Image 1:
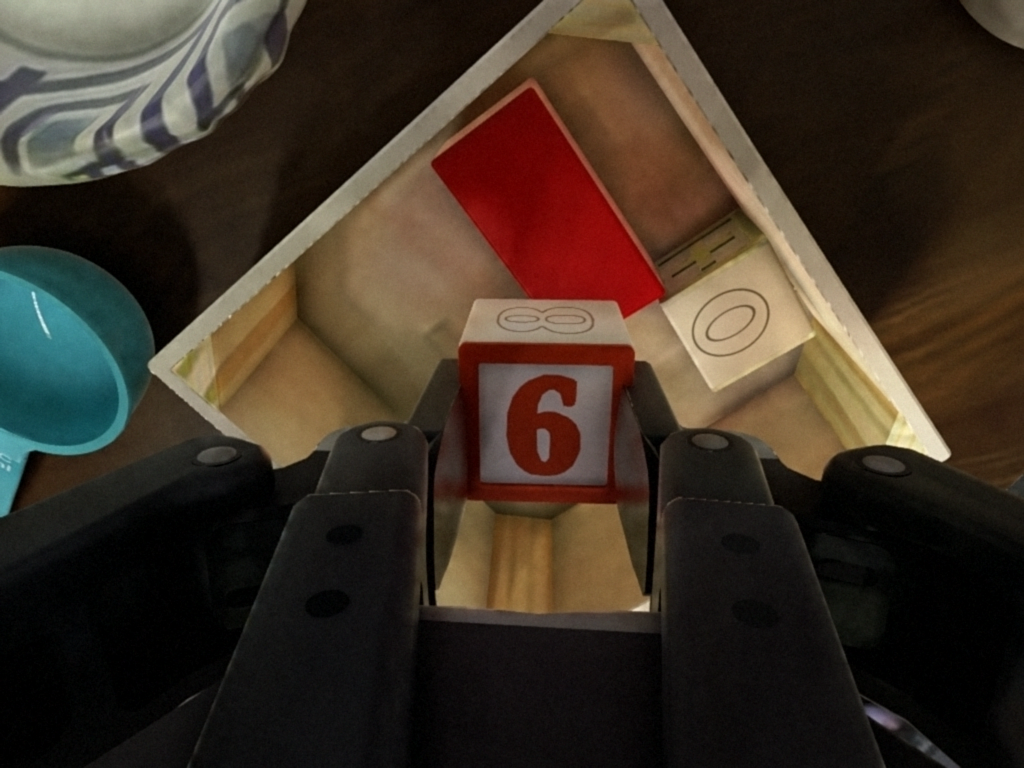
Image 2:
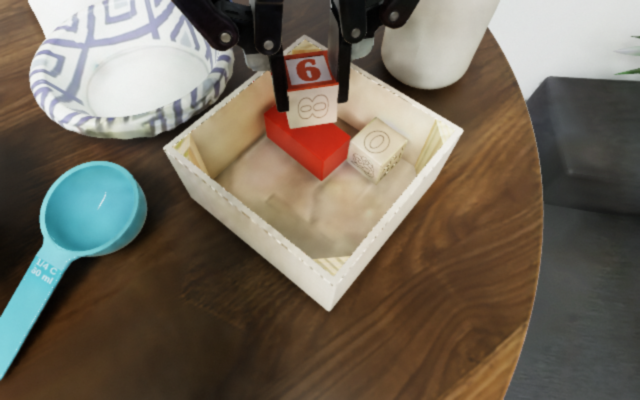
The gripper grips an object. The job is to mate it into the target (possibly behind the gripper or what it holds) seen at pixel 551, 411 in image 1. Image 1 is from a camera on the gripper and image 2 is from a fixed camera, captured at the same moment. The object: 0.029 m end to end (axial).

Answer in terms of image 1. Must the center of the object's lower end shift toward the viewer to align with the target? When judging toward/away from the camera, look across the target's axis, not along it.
No

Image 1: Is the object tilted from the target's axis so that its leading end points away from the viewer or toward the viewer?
Away

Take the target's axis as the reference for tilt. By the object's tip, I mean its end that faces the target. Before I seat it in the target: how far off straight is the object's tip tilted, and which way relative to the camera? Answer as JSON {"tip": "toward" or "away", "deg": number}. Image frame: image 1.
{"tip": "away", "deg": 7}

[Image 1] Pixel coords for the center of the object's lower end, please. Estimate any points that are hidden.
[544, 367]

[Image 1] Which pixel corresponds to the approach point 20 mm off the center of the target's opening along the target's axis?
[551, 461]

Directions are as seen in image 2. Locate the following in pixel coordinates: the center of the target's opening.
[317, 138]

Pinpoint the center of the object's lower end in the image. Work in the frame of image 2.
[309, 109]

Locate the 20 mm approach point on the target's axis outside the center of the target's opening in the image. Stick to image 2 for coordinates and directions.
[317, 117]

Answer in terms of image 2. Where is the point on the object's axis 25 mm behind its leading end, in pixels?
[308, 75]

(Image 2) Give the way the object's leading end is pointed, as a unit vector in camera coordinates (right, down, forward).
[0.00, 0.55, 0.83]

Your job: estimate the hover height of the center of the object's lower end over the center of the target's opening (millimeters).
9.2 mm

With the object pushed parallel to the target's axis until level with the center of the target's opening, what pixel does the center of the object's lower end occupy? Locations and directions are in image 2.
[309, 119]

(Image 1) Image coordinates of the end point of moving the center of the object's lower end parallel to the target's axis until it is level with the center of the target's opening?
[544, 348]

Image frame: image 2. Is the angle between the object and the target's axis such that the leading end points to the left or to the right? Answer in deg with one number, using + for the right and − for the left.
1
